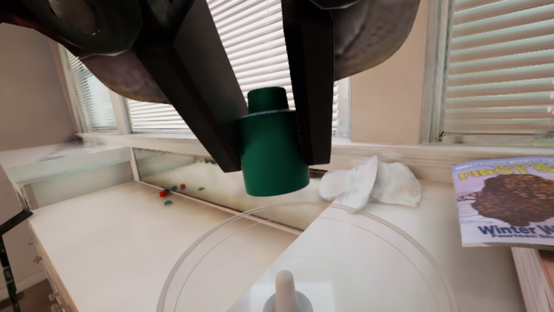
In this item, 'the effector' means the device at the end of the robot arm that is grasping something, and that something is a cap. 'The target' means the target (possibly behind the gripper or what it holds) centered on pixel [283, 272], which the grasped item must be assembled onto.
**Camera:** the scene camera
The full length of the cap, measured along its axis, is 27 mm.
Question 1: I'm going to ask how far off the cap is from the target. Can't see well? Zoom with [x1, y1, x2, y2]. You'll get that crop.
[160, 42, 430, 312]
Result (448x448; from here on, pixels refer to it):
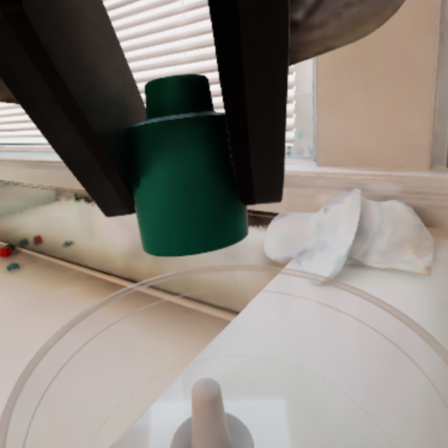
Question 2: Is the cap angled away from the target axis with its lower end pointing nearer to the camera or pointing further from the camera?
Nearer
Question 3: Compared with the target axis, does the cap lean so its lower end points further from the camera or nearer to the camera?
Nearer
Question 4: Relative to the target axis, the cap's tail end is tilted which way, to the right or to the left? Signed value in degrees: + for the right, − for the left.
-2
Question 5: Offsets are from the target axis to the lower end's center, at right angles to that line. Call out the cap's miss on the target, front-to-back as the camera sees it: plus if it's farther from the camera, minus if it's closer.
-3.9 mm
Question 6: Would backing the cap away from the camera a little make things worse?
No
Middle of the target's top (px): (205, 382)
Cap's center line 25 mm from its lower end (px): (178, 94)
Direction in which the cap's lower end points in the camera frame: [0.12, 0.99, 0.11]
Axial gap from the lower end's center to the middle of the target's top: 32.0 mm
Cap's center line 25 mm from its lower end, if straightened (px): (182, 92)
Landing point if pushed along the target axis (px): (211, 397)
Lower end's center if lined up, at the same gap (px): (191, 234)
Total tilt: 7 deg
